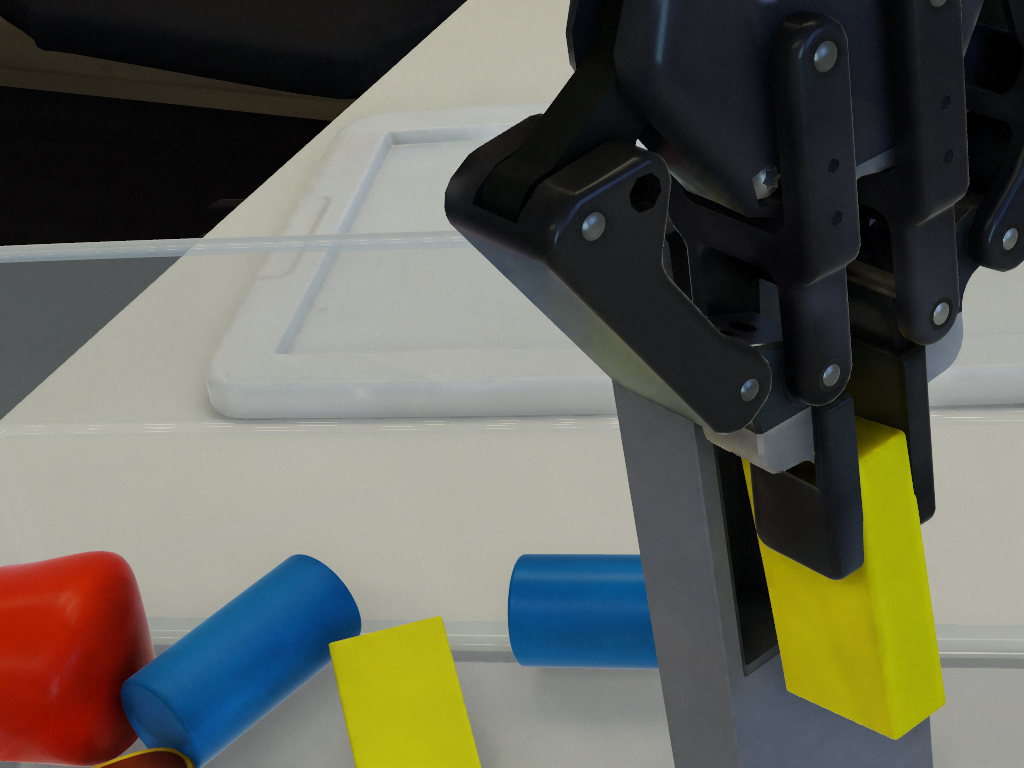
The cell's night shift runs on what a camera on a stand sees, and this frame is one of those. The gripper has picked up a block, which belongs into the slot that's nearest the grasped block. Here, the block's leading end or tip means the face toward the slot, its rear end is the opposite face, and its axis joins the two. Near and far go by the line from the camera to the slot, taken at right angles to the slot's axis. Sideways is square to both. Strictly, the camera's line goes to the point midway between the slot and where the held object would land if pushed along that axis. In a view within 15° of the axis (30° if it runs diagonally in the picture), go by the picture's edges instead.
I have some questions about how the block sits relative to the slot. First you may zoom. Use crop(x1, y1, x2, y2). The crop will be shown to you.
crop(464, 208, 1024, 768)
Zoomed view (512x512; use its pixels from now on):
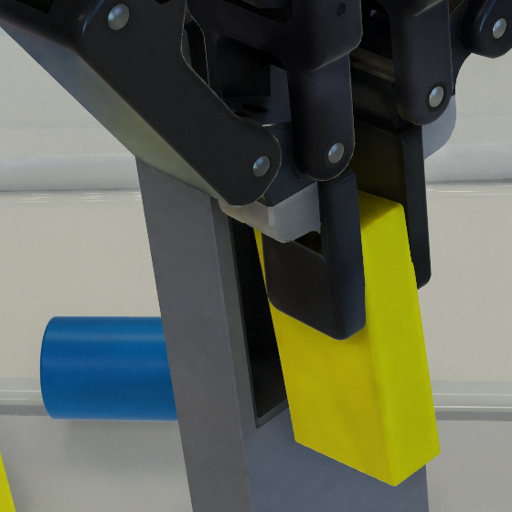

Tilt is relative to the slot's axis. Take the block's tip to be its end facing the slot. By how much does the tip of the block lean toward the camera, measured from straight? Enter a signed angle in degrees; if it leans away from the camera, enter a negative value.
-6°
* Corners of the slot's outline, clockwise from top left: (225, 180), (292, 138), (318, 375), (257, 419)
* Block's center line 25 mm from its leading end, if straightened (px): (385, 358)
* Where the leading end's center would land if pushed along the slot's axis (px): (268, 294)

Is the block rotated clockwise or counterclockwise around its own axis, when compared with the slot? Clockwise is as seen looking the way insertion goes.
Clockwise
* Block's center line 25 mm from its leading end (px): (384, 344)
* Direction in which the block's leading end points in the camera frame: [-0.60, -0.22, 0.77]
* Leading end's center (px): (295, 309)
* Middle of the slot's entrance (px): (274, 283)
